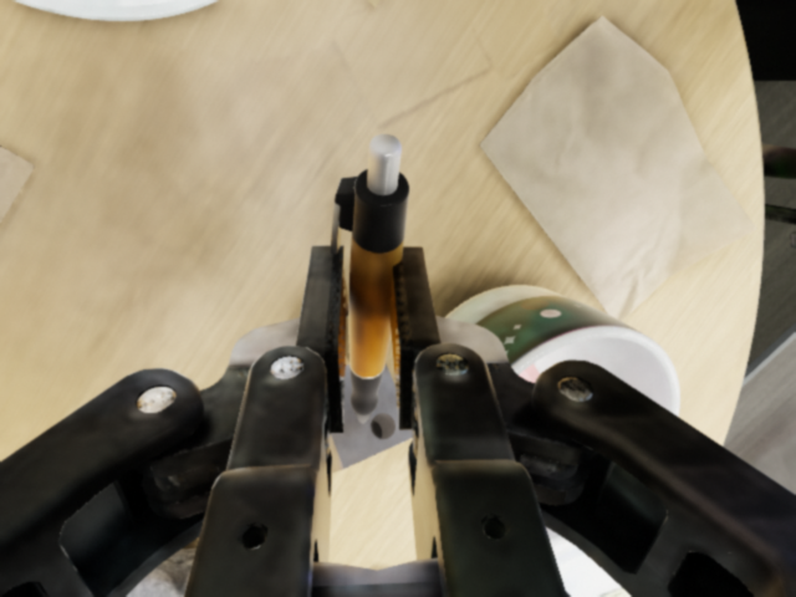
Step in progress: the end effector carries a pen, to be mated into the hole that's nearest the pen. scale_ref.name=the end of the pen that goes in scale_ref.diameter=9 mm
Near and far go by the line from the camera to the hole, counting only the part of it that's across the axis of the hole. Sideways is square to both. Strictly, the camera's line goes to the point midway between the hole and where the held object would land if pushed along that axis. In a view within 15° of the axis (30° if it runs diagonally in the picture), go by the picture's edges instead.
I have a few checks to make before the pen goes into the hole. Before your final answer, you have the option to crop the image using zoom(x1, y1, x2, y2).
zoom(310, 350, 440, 480)
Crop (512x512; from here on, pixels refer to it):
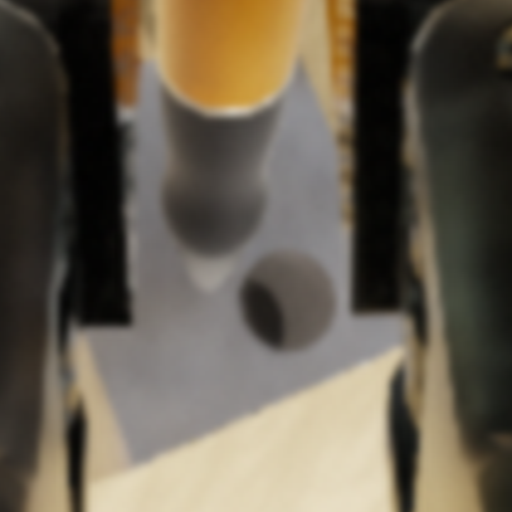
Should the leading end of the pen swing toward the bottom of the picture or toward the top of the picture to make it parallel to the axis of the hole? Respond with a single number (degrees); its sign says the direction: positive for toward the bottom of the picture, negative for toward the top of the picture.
-16
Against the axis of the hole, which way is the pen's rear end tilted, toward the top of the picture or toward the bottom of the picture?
up
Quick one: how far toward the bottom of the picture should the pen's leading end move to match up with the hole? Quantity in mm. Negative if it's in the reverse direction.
5.9
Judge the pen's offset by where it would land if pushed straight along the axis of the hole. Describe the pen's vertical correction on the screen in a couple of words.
Move it down
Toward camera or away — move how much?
8.0 mm away from the camera.
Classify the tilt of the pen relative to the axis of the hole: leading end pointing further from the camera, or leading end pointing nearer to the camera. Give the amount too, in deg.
further, 8 deg
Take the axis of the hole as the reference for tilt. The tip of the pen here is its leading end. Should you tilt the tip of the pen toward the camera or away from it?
toward
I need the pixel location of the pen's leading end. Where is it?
(208, 277)
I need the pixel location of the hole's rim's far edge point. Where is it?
(330, 277)
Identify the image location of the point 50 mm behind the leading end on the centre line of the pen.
(225, 64)
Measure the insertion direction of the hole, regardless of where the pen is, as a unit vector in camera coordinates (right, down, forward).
[-0.33, 0.37, 0.87]
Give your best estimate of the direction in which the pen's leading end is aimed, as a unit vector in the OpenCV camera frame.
[-0.08, 0.54, 0.84]
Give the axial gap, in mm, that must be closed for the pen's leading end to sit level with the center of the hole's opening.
4.1 mm
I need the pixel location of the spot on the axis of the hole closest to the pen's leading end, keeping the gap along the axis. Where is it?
(301, 294)
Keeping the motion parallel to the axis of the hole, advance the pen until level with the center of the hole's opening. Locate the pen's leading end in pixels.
(197, 284)
